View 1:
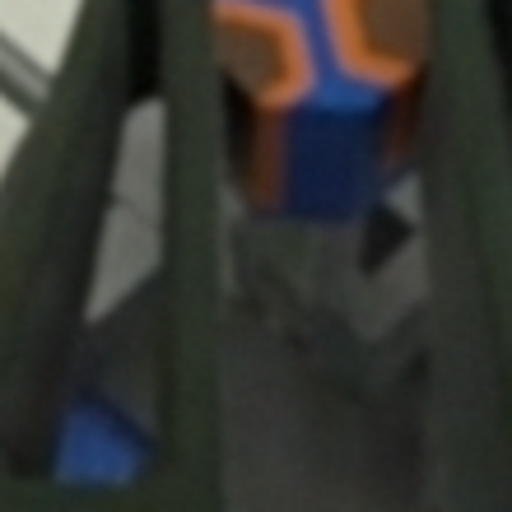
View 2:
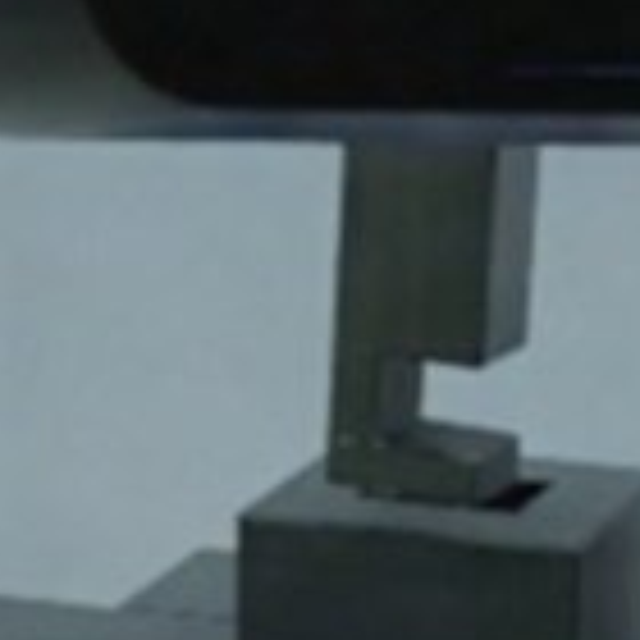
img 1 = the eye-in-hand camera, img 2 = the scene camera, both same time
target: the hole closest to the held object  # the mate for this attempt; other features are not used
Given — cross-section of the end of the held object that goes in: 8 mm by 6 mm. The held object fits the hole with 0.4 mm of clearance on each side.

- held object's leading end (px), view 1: (299, 283)
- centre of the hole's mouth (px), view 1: (360, 224)
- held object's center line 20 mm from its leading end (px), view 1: (307, 168)
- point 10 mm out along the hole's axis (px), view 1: (361, 167)
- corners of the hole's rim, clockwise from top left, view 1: (297, 219), (349, 171), (422, 229), (370, 279)
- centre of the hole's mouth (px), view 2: (455, 489)
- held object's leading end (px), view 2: (421, 483)
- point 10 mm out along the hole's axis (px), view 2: (458, 299)
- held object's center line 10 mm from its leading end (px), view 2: (433, 284)
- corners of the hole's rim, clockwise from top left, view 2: (352, 497), (396, 465), (557, 482), (517, 515)
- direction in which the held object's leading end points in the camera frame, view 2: [-0.09, 0.95, 0.29]
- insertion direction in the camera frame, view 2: [-0.04, 0.95, 0.30]
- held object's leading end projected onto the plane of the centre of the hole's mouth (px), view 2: (420, 537)
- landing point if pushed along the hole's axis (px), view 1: (299, 297)

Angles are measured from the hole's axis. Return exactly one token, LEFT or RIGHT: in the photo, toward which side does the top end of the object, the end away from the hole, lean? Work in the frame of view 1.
RIGHT

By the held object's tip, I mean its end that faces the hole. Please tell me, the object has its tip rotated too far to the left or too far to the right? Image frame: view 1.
Too far to the left.

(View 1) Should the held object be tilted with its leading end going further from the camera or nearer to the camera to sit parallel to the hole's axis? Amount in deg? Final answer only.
1 deg nearer

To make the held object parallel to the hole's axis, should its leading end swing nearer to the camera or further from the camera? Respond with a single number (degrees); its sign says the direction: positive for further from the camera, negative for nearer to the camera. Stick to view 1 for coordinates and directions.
-1

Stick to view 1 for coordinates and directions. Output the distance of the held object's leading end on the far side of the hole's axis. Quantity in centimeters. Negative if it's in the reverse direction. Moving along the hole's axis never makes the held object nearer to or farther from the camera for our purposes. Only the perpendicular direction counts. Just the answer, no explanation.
-0.7

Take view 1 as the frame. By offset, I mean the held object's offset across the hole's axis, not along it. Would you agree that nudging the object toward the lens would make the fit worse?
Yes

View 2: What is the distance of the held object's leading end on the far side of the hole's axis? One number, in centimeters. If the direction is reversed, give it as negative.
-0.9

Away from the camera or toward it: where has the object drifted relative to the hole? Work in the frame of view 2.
Toward it
